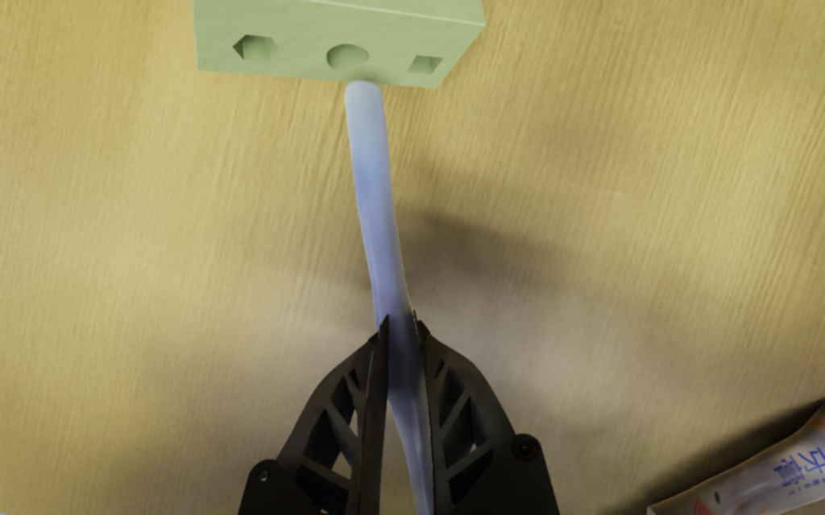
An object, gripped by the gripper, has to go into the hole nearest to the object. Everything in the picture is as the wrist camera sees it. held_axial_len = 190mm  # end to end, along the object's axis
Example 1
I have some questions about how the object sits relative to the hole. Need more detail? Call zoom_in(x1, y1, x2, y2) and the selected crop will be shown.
zoom_in(240, 0, 480, 240)
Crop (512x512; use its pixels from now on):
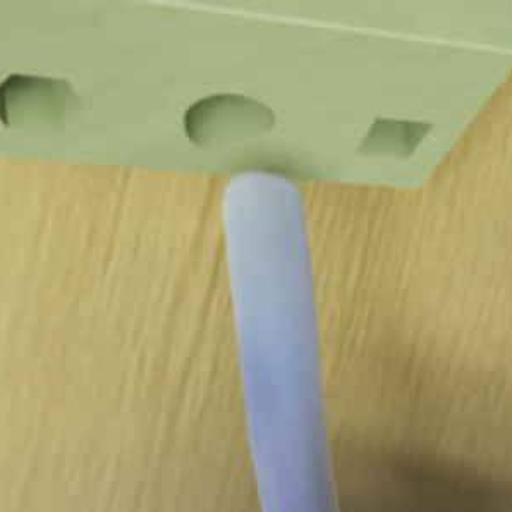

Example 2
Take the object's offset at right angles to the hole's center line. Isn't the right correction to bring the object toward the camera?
No

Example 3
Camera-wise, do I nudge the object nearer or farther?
farther

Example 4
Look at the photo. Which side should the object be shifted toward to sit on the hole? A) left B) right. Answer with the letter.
A

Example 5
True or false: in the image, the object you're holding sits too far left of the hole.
False

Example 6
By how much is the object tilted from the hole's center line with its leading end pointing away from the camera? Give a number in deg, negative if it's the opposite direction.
1
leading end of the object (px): [257, 184]
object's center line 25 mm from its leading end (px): [275, 314]
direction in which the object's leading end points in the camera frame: [-0.14, -0.97, 0.18]
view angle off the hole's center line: 56°
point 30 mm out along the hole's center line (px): [248, 272]
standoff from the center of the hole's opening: 16.4 mm
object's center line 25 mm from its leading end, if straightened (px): [276, 314]
